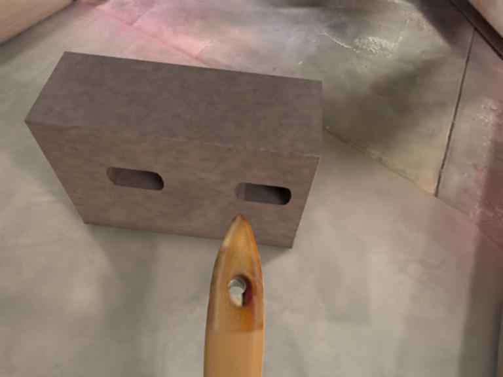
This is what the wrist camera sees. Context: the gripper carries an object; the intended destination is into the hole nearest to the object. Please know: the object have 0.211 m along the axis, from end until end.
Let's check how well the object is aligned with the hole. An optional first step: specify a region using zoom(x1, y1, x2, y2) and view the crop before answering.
zoom(110, 117, 370, 377)
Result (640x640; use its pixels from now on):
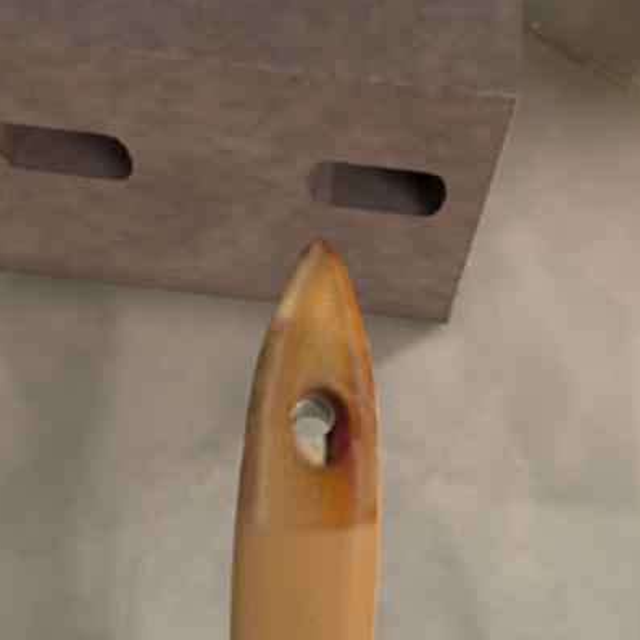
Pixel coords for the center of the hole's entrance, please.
(376, 189)
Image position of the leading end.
(320, 240)
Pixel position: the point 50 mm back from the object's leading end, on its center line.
(305, 553)
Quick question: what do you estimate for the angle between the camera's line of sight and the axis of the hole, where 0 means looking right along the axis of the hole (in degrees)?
56 deg
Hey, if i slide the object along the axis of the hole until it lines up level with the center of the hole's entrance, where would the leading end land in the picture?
(330, 170)
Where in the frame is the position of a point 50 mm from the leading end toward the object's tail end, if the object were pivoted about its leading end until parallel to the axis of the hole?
(277, 549)
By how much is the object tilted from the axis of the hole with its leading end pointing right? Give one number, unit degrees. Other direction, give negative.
-4
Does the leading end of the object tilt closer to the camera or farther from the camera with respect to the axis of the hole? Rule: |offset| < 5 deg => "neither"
neither
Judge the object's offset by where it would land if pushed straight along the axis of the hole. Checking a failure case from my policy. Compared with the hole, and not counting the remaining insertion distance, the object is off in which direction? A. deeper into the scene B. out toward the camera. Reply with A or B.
B
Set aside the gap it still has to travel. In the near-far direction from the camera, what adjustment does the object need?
Move it farther from the camera.
